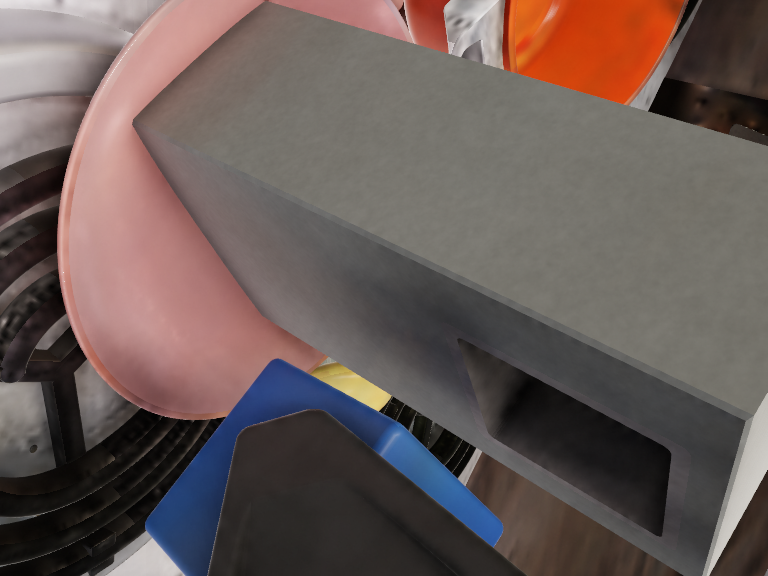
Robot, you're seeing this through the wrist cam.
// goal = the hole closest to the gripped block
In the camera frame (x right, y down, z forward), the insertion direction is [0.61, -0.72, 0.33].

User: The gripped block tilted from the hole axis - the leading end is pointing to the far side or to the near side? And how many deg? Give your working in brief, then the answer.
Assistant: Leading end at (389, 438)
10 mm back along its center line: (348, 497)
If it were straight, that would be at (345, 495)
The difference has a component of 0.8 px to the far side
At about 1.03 px/mm, that's 0.8 / 1.03 = 0.8 mm
Its rear end leans asin(0.8 / 10) = 5° that way, so its leading end points to the near side
So: near side, 5°
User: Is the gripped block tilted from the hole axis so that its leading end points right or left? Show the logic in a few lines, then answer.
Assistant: Leading end at (389, 438)
10 mm back along its center line: (348, 497)
If it were straight, that would be at (345, 495)
The difference has a component of 2.7 px right
At about 7.26 px/mm, that's 2.7 / 7.26 = 0.4 mm
Its rear end leans asin(0.4 / 10) = 2° that way, so its leading end points left
So: left
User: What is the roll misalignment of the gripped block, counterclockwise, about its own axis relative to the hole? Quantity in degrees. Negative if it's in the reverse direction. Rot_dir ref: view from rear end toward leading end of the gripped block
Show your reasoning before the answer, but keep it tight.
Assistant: Across its leading end, its midline runs from (331, 405) to (461, 479)
Matched to the hole, that would run from (317, 391) to (472, 492)
So it's rolled about 18° counterclockwise
So: 18
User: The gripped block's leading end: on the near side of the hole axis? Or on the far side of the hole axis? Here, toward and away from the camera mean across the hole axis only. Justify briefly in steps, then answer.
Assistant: Leading end at (389, 438), hole at (562, 441)
Gap along the axis ≈ 15.8 mm
Pushed straight in, it lands at (453, 355)
Its miss has a component of 5.1 px to the near side
Scale that way ≈ 2.18 px/mm
Offset = 5.1 / 2.18 = 2.3 mm
So: near side
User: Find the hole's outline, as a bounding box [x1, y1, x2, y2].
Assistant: [455, 335, 672, 538]
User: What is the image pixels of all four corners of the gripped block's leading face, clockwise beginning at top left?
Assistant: (272, 351), (401, 421), (510, 527), (381, 450)
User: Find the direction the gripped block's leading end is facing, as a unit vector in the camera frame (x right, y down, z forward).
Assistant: [0.58, -0.77, 0.27]
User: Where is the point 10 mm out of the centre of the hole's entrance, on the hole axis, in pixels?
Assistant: (525, 496)
